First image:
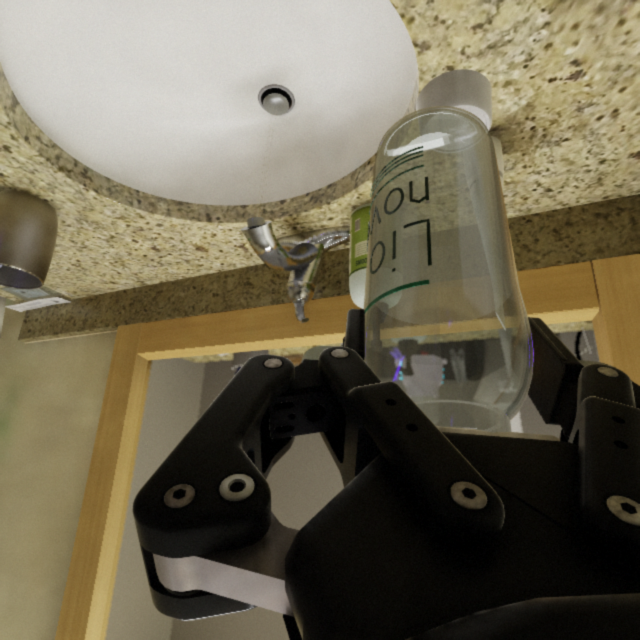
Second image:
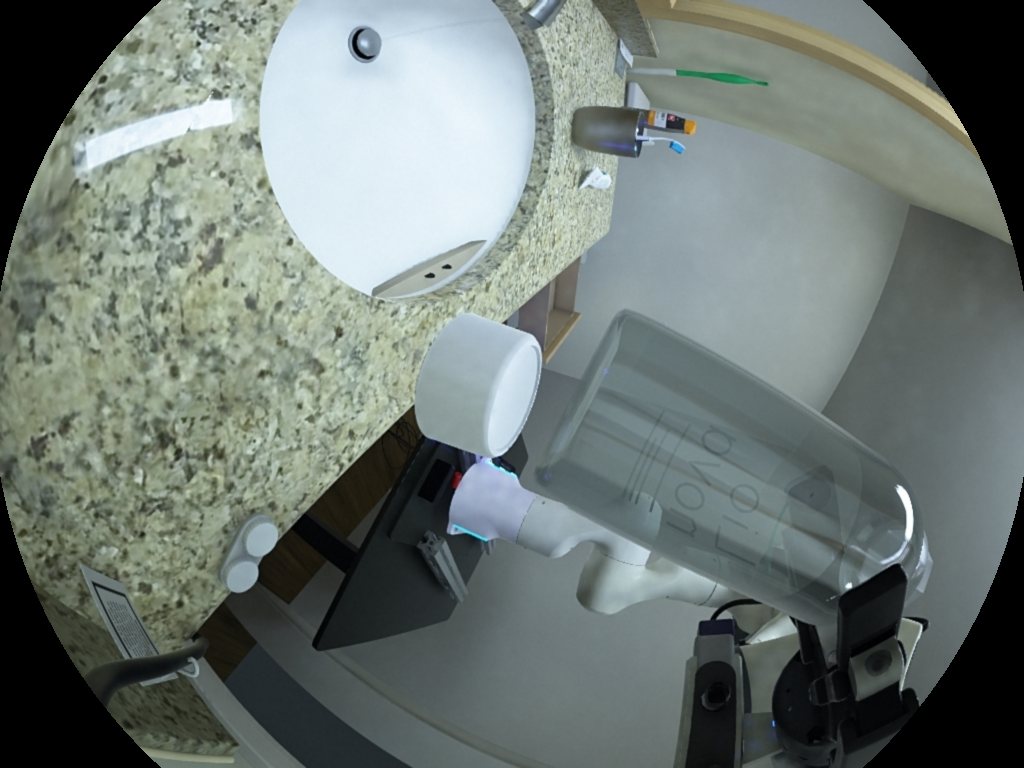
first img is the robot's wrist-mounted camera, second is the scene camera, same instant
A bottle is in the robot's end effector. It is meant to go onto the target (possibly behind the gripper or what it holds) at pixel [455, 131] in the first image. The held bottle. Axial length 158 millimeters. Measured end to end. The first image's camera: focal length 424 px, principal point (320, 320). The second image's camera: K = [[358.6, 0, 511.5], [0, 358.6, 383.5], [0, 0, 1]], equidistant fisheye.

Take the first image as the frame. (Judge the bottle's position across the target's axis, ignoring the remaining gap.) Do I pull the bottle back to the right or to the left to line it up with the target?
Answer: right
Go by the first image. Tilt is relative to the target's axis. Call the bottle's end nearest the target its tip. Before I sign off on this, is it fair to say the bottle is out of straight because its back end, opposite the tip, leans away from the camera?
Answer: No
